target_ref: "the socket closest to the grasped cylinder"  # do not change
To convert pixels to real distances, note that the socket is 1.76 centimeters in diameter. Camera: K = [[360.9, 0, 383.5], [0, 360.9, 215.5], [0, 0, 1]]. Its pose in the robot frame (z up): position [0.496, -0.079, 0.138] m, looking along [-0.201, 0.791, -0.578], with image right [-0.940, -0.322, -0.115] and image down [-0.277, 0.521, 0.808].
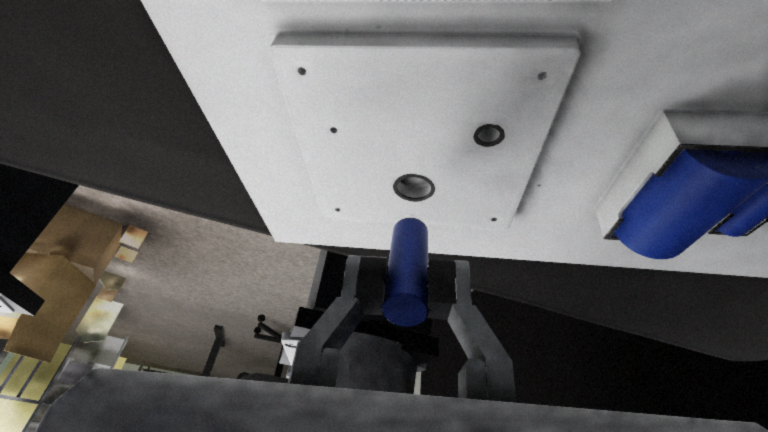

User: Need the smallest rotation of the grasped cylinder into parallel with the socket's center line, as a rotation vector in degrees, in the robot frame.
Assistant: [-22, -7, 0]
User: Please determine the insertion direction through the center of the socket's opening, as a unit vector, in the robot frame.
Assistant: [0.00, 0.00, -1.00]
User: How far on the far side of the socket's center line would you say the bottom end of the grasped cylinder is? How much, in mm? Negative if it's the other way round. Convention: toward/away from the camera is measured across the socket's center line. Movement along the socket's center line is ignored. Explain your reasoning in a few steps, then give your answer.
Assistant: Leading end at (410, 231), socket at (414, 188)
Gap along the axis ≈ 30.7 mm
Pushed straight in, it lands at (414, 182)
Its miss has a component of 6.3 px to the near side
Scale that way ≈ 1.26 px/mm
Offset = 6.3 / 1.26 = 5.0 mm
So: -5.0
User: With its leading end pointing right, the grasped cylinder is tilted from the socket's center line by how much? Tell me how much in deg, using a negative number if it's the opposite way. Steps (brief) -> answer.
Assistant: Leading end at (410, 231)
30 mm back along its center line: (407, 274)
If it were straight, that would be at (405, 291)
The difference has a component of 0.8 px right
At about 2.47 px/mm, that's 0.8 / 2.47 = 0.3 mm
Its rear end leans asin(0.3 / 30) = 1° that way, so its leading end points left
So: -1
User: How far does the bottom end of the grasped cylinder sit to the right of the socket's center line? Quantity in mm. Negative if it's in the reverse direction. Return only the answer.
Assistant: 0.0
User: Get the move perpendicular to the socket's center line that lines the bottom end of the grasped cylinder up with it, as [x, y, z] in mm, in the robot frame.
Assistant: [-1.6, 4.7, 0.0]
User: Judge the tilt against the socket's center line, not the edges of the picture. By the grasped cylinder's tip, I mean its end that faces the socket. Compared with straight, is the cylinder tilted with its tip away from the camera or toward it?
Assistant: It's tilted with its tip away from the camera.
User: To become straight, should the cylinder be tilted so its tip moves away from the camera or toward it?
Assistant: It should be tilted so its tip moves toward the camera.
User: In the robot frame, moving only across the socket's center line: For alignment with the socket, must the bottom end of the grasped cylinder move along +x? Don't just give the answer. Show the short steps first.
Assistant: Move right ≈ 0.0 mm, along [-0.94, -0.34, 0.00]
Move to the far side ≈ 5.0 mm, along [-0.34, 0.94, 0.00]
x: 0.0 × -0.94 + 5.0 × -0.34 = -1.7 mm
So: no
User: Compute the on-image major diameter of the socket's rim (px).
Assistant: 34
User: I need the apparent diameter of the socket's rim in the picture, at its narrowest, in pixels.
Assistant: 22
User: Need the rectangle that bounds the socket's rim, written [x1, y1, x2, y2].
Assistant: [397, 177, 431, 199]
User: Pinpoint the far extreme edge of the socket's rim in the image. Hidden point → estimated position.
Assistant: (413, 199)
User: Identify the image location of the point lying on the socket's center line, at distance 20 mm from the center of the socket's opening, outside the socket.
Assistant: (411, 219)
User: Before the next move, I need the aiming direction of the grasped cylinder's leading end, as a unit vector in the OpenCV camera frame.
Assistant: [0.10, -0.52, 0.85]
